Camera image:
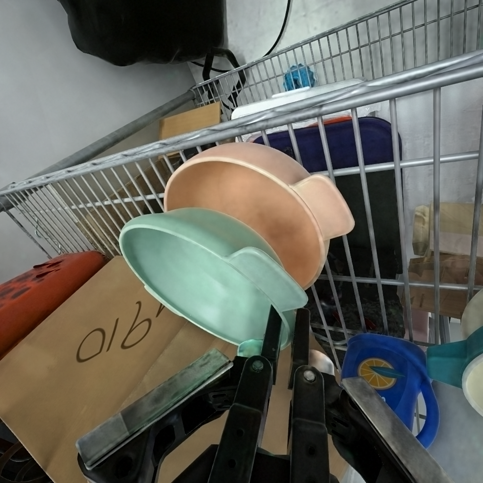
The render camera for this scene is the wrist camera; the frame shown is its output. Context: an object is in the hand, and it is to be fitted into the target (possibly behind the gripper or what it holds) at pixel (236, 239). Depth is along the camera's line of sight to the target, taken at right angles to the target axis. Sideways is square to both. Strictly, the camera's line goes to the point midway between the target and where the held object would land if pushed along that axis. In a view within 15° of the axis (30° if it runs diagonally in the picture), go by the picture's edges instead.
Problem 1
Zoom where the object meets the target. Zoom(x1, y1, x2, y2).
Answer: zoom(130, 80, 400, 350)
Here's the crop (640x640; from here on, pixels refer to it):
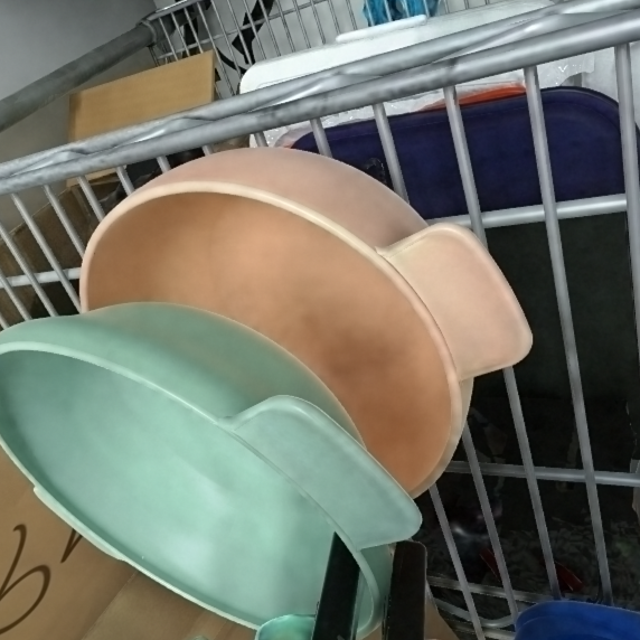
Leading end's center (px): (236, 408)
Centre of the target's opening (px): (252, 378)
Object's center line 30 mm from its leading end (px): (180, 490)
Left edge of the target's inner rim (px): (89, 261)
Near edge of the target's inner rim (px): (347, 244)
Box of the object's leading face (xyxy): [120, 301, 363, 495]
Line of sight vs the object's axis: 61°
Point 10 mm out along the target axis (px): (236, 400)
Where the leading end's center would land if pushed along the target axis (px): (248, 390)
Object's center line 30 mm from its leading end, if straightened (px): (182, 483)

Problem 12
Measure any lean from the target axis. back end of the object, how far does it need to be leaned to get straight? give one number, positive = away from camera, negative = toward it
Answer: -8°

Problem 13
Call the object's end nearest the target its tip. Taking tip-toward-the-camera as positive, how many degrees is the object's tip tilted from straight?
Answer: 8 degrees

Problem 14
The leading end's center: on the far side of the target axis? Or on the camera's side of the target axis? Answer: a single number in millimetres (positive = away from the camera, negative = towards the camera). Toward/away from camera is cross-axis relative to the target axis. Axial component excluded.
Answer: 5.5

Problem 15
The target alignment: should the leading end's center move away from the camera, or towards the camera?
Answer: Towards
